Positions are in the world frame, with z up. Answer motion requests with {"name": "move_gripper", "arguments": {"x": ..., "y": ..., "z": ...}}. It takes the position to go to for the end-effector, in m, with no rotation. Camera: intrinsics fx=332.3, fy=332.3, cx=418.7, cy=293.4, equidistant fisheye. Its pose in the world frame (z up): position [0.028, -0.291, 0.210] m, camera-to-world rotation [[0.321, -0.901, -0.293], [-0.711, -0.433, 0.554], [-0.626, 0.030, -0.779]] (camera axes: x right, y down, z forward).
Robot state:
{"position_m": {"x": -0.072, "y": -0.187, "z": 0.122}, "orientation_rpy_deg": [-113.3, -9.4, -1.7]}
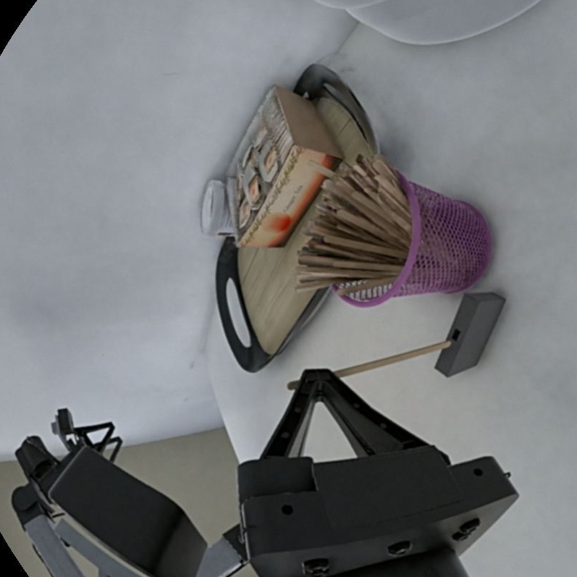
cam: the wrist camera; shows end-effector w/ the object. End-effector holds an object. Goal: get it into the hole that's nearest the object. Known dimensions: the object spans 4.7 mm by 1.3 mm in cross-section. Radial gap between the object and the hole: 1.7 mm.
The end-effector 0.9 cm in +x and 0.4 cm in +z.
{"name": "move_gripper", "arguments": {"x": -0.063, "y": -0.187, "z": 0.126}}
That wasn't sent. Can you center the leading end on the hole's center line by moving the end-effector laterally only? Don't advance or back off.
{"name": "move_gripper", "arguments": {"x": -0.070, "y": -0.182, "z": 0.122}}
